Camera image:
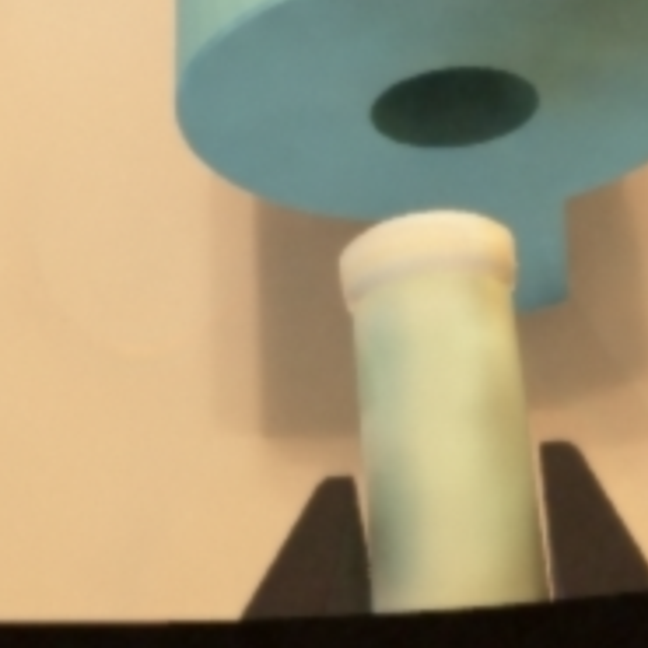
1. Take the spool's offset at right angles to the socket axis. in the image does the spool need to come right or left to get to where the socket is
right
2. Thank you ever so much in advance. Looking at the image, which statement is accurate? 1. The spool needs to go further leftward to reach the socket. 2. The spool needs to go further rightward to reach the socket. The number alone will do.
2
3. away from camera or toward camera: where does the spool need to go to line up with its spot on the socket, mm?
away from camera, 2.1 mm
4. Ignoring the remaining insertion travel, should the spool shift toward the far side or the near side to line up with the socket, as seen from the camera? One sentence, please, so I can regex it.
It should shift toward the far side.
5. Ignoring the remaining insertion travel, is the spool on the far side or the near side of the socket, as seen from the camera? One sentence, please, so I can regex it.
It is on the near side.
